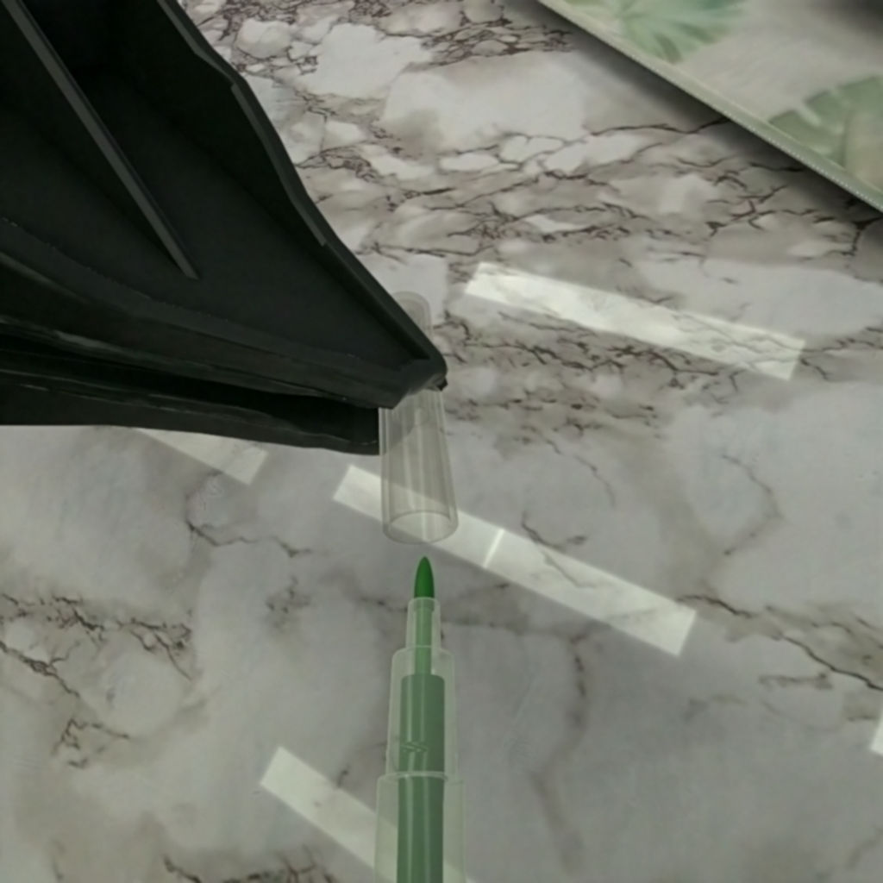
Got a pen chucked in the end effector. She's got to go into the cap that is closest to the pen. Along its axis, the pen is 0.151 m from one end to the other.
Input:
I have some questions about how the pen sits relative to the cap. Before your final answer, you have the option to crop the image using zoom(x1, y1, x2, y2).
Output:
zoom(250, 440, 590, 780)
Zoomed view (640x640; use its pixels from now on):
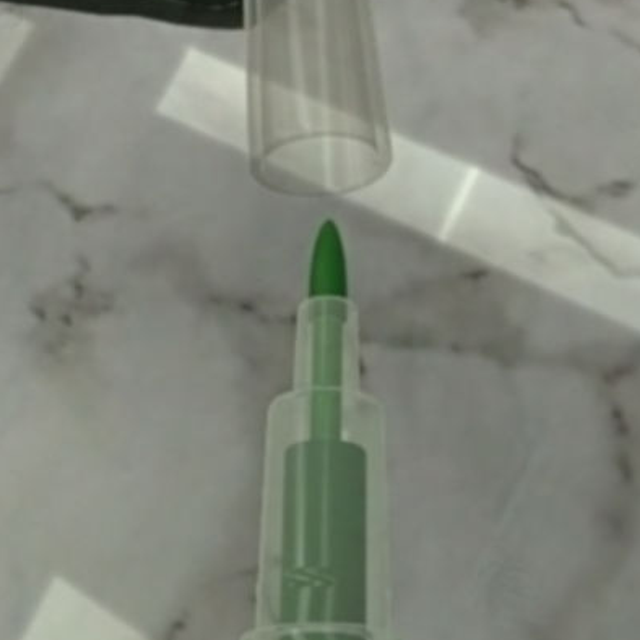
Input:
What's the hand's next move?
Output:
Swing the pen's back end 5° right, pivoting on its leading end. Shift the pen 2 mm away from the camera. Then guide it straight in.
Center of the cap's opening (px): (320, 165)
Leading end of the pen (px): (329, 219)
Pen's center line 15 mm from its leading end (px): (325, 435)
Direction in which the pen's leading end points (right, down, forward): [0.00, -0.84, 0.54]
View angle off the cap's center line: 62°
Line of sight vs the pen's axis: 66°
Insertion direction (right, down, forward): [-0.09, -0.83, 0.55]
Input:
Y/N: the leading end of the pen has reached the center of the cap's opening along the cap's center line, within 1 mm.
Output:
No
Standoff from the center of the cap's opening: 5 mm
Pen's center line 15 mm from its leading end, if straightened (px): (347, 433)
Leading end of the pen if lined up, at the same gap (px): (326, 233)
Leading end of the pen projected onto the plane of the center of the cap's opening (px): (323, 150)
